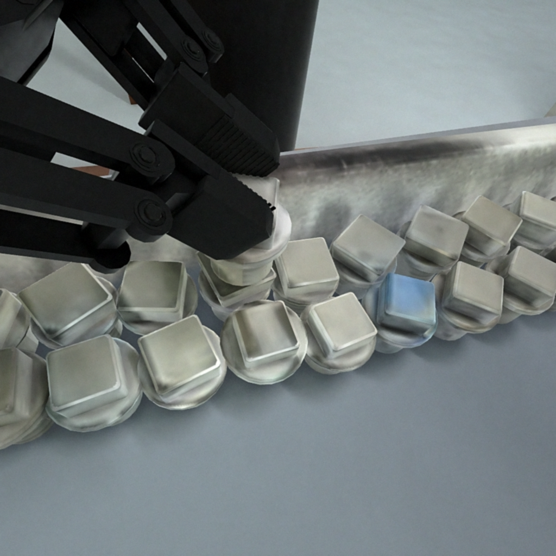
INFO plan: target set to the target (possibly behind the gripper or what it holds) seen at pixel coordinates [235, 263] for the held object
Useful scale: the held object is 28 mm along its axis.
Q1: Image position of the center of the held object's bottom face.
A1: [241, 261]
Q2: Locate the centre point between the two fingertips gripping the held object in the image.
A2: [264, 207]
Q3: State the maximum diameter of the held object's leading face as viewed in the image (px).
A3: 62 px
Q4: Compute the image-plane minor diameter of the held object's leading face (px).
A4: 51 px
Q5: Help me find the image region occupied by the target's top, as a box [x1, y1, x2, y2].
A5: [193, 230, 278, 300]
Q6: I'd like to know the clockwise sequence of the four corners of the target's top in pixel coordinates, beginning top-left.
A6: [193, 251], [249, 230], [278, 275], [220, 300]
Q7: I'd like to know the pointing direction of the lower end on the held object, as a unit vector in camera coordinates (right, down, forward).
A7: [-0.10, 0.53, 0.84]
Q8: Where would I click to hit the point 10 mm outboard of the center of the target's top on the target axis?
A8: [235, 245]
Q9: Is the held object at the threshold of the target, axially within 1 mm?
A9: No
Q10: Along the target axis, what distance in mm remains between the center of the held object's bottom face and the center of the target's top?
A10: 5 mm
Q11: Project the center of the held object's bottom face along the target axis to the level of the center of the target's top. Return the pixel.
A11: [241, 269]
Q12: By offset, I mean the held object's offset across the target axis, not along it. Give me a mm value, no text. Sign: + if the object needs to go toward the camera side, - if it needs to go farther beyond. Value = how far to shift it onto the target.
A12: -2
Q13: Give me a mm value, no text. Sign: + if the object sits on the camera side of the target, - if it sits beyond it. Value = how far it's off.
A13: 2
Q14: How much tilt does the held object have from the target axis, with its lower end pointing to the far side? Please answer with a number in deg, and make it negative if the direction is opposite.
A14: 0
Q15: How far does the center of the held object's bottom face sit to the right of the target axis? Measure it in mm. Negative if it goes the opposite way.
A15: 2
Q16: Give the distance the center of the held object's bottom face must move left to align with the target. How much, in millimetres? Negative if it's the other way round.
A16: 2
